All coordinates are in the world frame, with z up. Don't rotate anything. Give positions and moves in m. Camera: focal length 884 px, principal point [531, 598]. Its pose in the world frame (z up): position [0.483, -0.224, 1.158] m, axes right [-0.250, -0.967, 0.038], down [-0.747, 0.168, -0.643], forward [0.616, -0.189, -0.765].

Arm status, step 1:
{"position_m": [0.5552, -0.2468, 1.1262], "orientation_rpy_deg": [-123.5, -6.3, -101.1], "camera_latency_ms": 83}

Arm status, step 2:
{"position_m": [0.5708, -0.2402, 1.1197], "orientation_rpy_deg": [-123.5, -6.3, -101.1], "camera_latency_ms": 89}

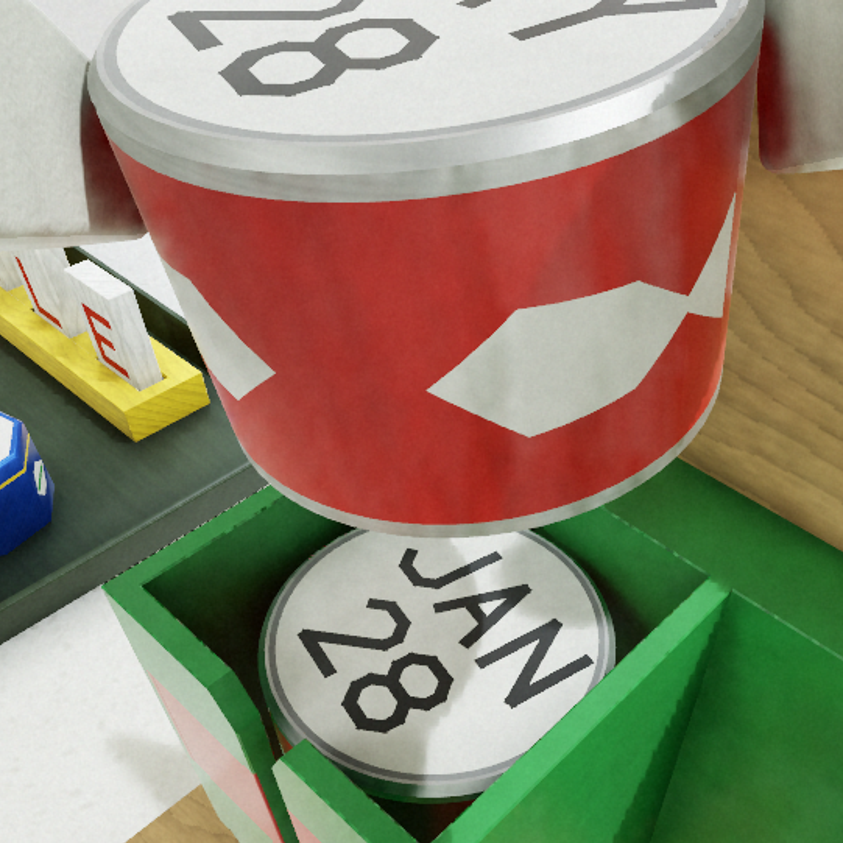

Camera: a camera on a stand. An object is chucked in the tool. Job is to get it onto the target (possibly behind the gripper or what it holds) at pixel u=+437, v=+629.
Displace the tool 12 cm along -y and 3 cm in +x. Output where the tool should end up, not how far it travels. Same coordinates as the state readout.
[0.6008, -0.3602, 1.1197]

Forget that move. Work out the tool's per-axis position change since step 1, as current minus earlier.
[0.0156, 0.0066, -0.0065]

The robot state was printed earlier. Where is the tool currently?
[0.5708, -0.2402, 1.1197]
